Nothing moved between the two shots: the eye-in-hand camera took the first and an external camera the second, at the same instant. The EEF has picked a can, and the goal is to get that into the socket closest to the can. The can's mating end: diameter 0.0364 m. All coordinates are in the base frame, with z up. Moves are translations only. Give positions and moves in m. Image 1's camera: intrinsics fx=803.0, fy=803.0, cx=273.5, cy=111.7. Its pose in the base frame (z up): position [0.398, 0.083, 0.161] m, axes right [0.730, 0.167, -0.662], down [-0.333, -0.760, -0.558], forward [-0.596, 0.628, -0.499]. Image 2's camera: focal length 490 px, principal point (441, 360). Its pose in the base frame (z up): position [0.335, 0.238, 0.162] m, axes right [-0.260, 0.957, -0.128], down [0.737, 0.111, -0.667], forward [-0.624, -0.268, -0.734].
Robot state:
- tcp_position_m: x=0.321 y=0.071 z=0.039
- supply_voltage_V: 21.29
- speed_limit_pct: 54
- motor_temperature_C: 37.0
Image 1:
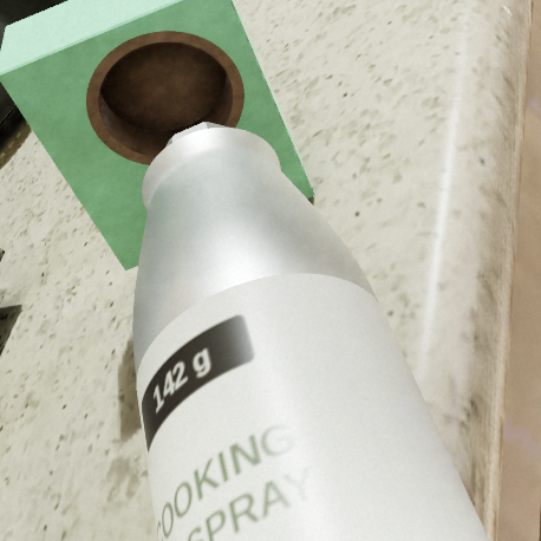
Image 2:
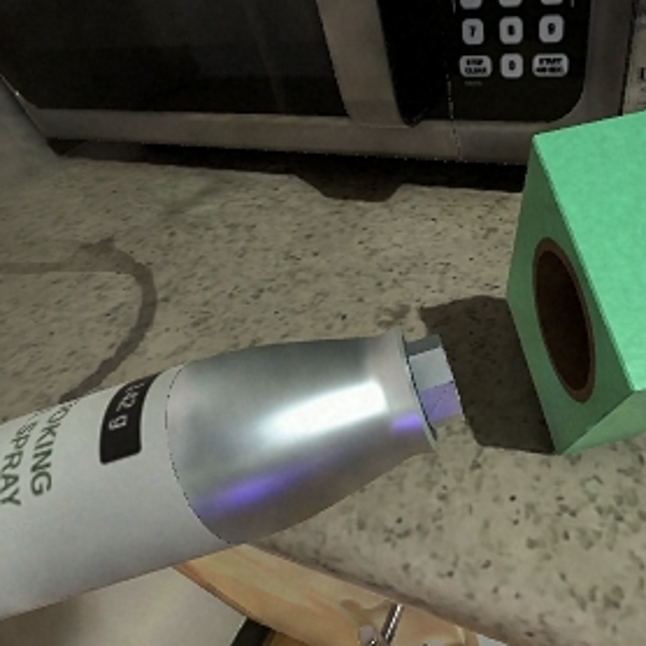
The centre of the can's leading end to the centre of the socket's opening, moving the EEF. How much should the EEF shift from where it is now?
x=-0.021 y=0.027 z=0.004
